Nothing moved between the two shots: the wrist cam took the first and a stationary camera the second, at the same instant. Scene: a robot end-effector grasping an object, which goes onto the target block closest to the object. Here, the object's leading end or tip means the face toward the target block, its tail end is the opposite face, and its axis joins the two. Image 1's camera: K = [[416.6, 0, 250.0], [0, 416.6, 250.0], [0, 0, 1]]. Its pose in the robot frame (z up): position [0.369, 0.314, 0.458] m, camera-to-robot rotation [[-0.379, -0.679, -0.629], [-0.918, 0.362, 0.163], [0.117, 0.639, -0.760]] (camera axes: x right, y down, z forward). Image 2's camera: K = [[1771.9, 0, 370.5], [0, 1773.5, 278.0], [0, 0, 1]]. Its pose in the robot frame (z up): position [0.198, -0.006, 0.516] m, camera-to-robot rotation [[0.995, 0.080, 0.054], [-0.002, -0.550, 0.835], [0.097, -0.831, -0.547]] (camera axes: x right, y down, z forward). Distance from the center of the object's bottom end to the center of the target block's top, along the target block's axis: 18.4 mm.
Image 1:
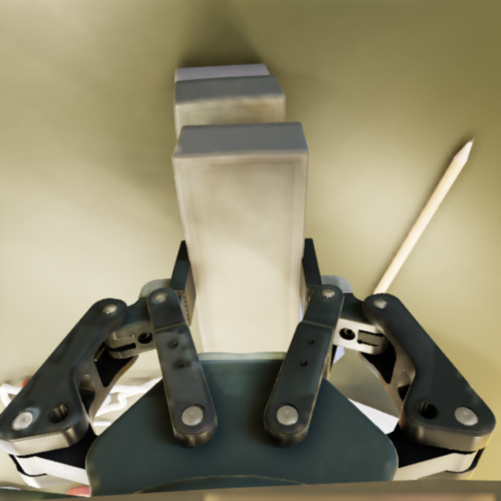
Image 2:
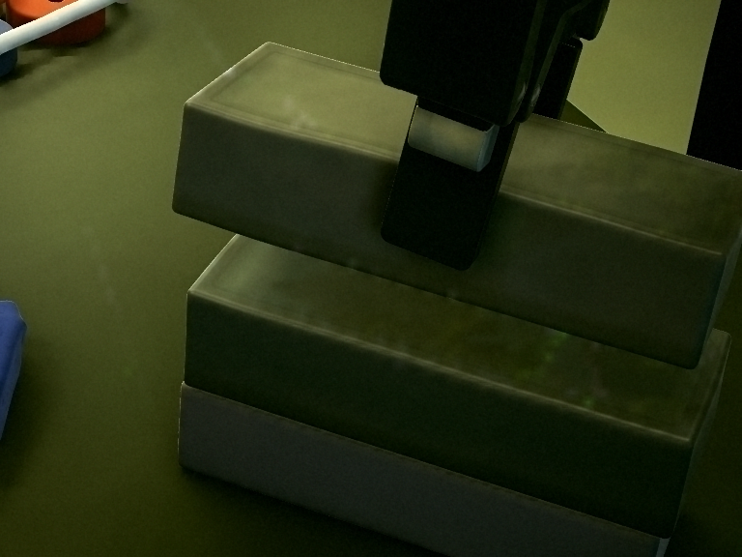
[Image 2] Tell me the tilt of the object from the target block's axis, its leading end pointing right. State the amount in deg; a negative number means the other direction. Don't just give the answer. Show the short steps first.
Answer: Leading end at (454,251)
10 mm back along its center line: (461,213)
If it were straight, that would be at (459,215)
The difference has a component of 1.8 px right
At about 4.28 px/mm, that's 1.8 / 4.28 = 0.4 mm
Its tail end leans asin(0.4 / 10) = 2° that way, so its leading end points left
=> -2

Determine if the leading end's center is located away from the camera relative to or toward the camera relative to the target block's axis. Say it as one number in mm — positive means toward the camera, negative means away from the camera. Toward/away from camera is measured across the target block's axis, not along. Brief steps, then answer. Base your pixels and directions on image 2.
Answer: Image 2: leading end at (454,251), target block at (463,311)
Image 1: leading end at (247,241), target block at (236,215)
Let g be the gap along the axis, d the offset away from image 2's camera, and s the offset to the right in image 2
s ≈ -4.2 mm
In image 2 it looks 13.7 mm out along the axis: 0.83 g + 0.56 d = 13.7
In image 1 it looks 3.4 mm across the axis (right is positive): -0.99 d - 0.16 s = 3.4
Solving: g = 18.4 mm, d = -2.8 mm
=> 2.8

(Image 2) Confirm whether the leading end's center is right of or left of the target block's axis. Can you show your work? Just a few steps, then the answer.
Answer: Leading end at (454,251), target block at (463,311)
Gap along the axis ≈ 18.4 mm
Pushed straight on, it lands at (445,315)
Its miss has a component of 17.4 px left
Scale that way ≈ 4.12 px/mm
Offset = 17.4 / 4.12 = 4.2 mm
=> Left

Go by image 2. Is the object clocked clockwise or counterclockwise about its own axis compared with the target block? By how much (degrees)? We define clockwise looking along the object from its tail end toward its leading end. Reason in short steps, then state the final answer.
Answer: Across its leading end, its midline runs from (213,179) to (713,327)
Matched to the target block, that would run from (214,179) to (713,328)
So it's rolled about 1° counterclockwise
=> Counterclockwise, 1°

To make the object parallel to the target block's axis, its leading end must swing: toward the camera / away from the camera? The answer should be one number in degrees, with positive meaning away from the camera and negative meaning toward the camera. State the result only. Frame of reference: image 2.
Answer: 6

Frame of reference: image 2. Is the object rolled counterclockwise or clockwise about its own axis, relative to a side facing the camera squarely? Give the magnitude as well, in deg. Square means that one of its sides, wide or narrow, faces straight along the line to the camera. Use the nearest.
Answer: Clockwise, 12°
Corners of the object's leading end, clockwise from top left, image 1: (180,124), (301,119), (293,322), (209,324)
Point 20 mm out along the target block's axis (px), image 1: (239,238)
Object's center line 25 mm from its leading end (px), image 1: (247,275)
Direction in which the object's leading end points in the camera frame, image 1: [-0.01, -0.63, 0.77]
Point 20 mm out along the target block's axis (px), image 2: (474,242)
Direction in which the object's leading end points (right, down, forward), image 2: [-0.15, 0.88, 0.46]
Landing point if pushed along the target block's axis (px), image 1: (243,220)
